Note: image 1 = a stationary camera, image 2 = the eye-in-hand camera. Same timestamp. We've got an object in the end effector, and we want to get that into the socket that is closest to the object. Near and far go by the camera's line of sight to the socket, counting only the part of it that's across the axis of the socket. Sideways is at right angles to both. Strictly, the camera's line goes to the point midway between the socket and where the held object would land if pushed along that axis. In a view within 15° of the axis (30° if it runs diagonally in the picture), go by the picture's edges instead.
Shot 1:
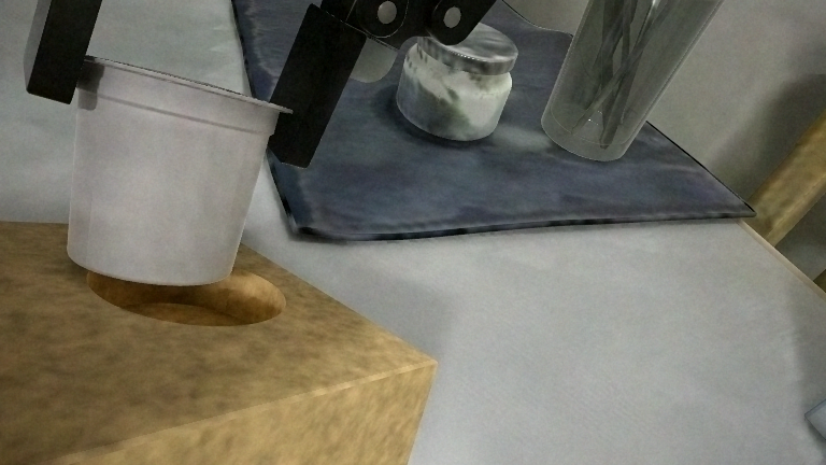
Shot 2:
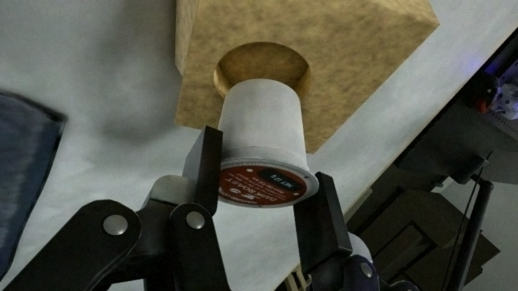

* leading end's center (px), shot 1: (153, 262)
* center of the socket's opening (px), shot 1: (193, 286)
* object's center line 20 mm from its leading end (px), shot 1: (168, 184)
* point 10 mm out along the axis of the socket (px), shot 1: (201, 247)
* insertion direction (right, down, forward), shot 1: [-0.27, 0.95, 0.18]
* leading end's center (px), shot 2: (262, 103)
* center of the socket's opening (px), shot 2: (262, 82)
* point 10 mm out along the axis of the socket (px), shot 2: (262, 98)
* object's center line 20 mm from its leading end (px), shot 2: (260, 138)
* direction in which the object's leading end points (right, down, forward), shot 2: [0.05, -0.85, 0.52]
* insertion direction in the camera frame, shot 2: [0.03, -0.83, 0.55]
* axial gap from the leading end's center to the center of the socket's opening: 1.6 mm
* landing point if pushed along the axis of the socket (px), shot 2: (262, 101)
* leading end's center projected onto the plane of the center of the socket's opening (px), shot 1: (152, 268)
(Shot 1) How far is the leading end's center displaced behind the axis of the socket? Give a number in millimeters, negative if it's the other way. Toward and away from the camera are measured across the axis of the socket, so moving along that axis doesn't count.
8.6
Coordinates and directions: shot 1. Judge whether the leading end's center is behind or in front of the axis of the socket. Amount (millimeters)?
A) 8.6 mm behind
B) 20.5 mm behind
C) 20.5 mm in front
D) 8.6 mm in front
A
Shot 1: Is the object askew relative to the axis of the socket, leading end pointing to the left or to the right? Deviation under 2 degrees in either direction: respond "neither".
neither
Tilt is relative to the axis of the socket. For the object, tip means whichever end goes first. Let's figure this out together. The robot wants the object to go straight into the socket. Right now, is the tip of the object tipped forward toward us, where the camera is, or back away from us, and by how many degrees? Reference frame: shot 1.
Forward toward us, 3 degrees.
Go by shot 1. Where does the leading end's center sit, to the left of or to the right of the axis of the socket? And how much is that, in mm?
left, 9.8 mm
